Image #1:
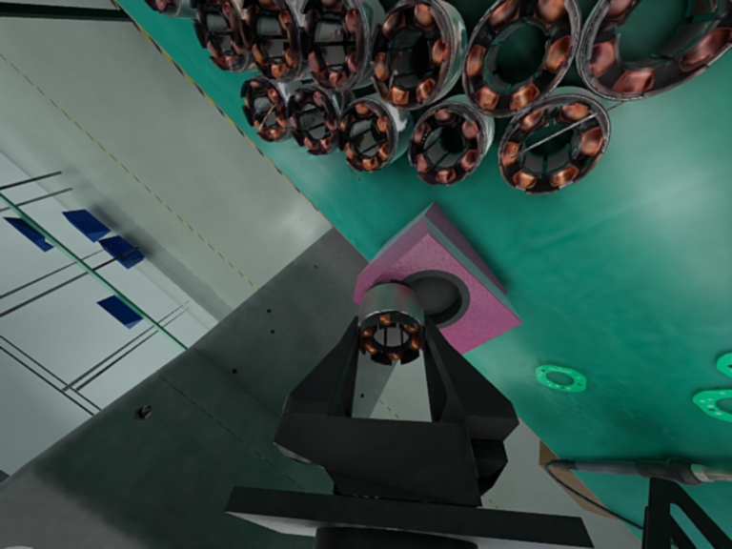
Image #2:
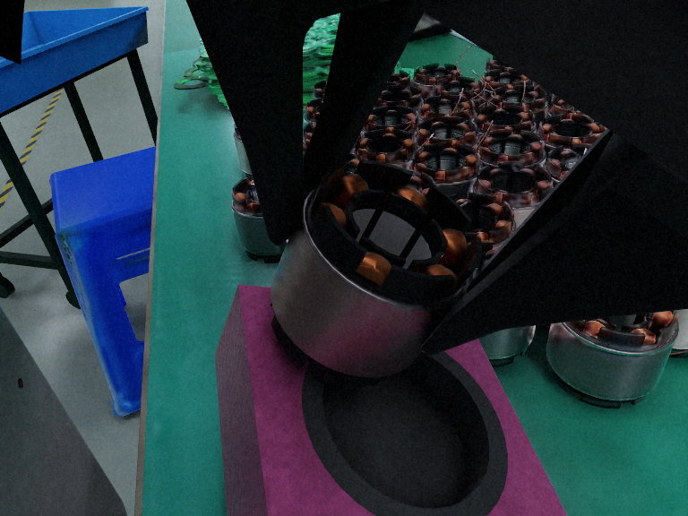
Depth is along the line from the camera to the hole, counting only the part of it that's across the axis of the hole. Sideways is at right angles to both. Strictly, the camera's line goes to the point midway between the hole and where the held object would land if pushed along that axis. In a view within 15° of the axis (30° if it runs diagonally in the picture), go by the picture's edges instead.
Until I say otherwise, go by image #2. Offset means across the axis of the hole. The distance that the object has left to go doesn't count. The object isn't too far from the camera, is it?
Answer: Yes, it is.
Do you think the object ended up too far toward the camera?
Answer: No
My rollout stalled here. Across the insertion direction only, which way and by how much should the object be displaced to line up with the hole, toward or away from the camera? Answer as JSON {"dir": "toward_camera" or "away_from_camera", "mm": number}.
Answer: {"dir": "toward_camera", "mm": 6.8}
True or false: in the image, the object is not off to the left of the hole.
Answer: False
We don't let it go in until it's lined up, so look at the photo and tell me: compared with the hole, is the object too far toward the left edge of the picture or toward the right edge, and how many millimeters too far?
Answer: Toward the left edge, 29.0 mm
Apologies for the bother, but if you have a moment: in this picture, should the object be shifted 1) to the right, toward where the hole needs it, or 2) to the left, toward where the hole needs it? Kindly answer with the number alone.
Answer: 1
